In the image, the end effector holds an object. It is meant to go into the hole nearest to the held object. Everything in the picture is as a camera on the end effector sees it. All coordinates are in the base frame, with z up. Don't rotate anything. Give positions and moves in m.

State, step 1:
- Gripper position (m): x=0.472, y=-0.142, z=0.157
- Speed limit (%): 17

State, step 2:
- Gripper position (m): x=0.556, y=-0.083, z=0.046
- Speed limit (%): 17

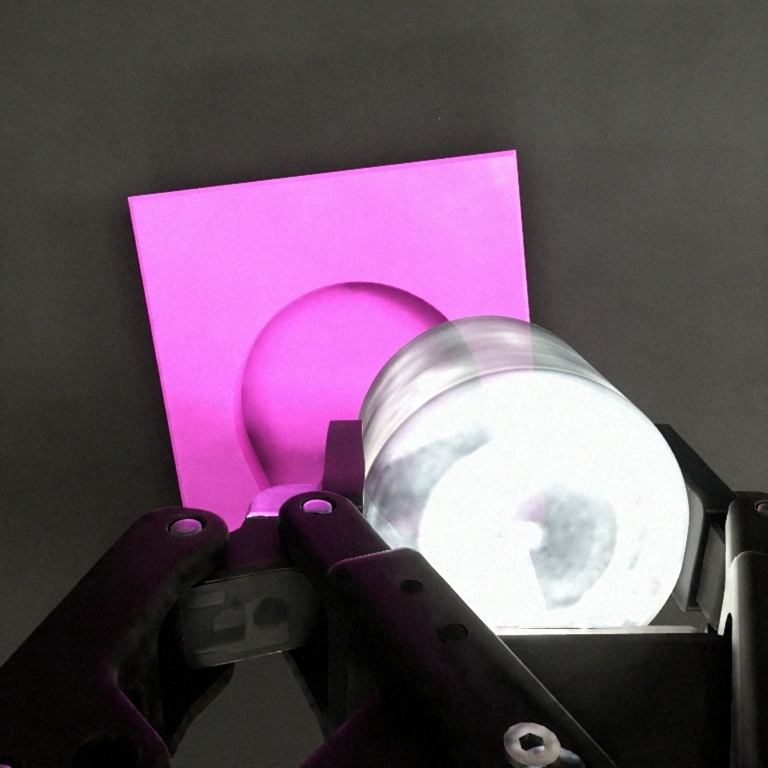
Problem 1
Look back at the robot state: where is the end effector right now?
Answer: x=0.556, y=-0.083, z=0.046
